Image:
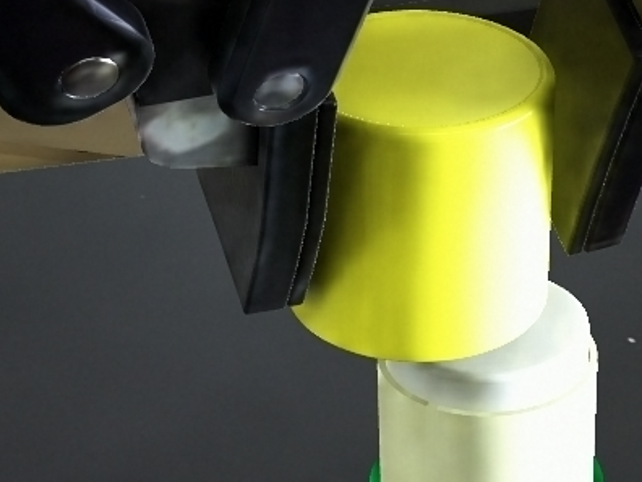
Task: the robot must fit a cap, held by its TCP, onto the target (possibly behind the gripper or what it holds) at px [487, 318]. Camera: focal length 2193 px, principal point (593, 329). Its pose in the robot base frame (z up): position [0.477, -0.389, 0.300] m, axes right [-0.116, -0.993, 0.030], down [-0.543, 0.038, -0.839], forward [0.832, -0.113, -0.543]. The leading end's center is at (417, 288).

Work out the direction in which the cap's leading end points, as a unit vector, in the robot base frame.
[0.02, 0.02, -1.00]
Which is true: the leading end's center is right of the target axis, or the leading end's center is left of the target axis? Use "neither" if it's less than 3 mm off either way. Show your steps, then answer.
Leading end at (417, 288), target at (487, 318)
Gap along the axis ≈ 8.1 mm
Pushed straight on, it lands at (418, 346)
Its miss has a component of 69.0 px left
Scale that way ≈ 8.33 px/mm
Offset = 69.0 / 8.33 = 8.3 mm
Answer: left
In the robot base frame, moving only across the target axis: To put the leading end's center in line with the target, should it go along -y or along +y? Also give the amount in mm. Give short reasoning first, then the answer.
Move right ≈ 8.3 mm, along [-0.06, -1.00, 0.00]
Move farther from the camera ≈ 6.0 mm, along [1.00, -0.06, 0.00]
y: 8.3 × -1.0 + 6.0 × -0.06 = -8.7 mm
Answer: -y, 8.7 mm
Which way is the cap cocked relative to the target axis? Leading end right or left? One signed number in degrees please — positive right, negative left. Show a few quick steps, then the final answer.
Leading end at (417, 288)
20 mm back along its center line: (419, 138)
If it were straight, that would be at (415, 137)
The difference has a component of 3.7 px right
At about 8.96 px/mm, that's 3.7 / 8.96 = 0.4 mm
Its back end leans asin(0.4 / 20) = 1° that way, so its leading end points left
Answer: -1
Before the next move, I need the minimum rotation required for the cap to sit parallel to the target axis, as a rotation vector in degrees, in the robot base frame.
[-1, 1, 0]
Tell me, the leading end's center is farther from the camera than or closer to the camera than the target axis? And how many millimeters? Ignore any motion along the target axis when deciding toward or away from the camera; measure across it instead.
closer, 6.0 mm
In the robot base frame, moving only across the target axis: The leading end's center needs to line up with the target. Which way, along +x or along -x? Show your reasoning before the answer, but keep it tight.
Move right ≈ 8.3 mm, along [-0.06, -1.00, 0.00]
Move farther from the camera ≈ 6.0 mm, along [1.00, -0.06, 0.00]
x: 8.3 × -0.06 + 6.0 × 1.0 = 5.5 mm
Answer: +x
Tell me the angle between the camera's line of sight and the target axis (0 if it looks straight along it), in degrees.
57 degrees
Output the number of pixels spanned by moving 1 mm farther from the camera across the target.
4.4
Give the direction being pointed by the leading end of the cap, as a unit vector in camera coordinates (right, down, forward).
[-0.05, 0.83, 0.56]
